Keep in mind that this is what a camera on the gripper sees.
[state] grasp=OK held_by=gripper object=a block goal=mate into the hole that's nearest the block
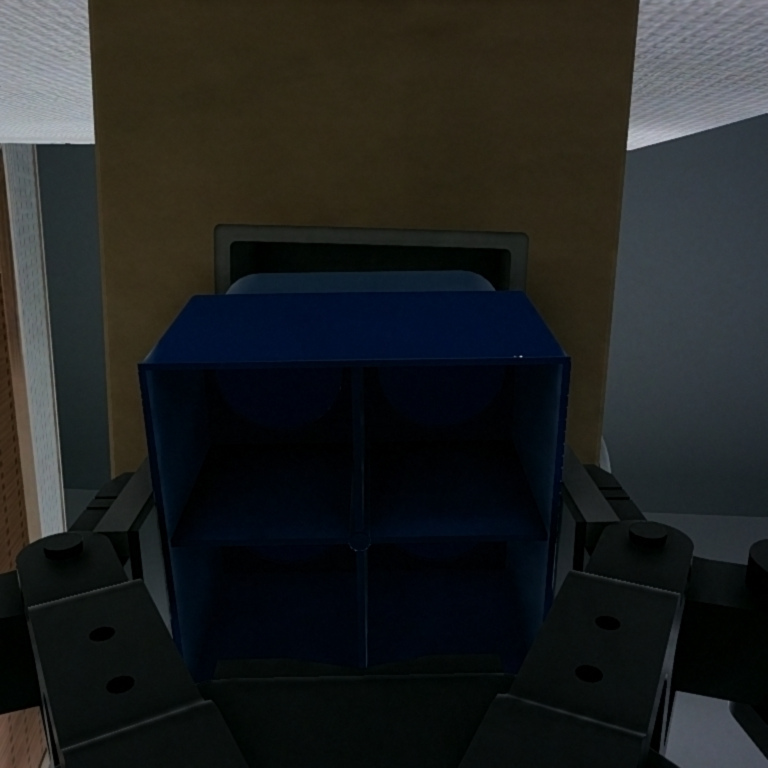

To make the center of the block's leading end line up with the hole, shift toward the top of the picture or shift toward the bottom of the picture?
Up
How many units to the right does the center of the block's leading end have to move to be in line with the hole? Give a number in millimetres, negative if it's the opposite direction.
0
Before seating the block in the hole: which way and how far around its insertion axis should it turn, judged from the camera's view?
clockwise 2°
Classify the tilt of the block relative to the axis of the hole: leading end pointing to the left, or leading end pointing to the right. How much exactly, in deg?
Left, 4°
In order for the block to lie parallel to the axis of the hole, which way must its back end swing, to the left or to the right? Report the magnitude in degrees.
Left, 4°
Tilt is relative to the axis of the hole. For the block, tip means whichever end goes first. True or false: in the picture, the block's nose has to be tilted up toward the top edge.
False
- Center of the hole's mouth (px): [366, 383]
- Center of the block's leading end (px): [363, 400]
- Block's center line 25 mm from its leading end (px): [362, 450]
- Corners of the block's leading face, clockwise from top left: [218, 273], [501, 268], [490, 512], [241, 517]
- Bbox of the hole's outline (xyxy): [229, 240, 511, 518]
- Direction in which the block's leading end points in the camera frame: [-0.02, -0.37, 0.93]
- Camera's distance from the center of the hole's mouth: 18.7 cm
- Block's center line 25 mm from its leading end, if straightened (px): [352, 430]
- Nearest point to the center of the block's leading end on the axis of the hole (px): [364, 389]
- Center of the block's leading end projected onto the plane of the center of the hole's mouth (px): [365, 394]
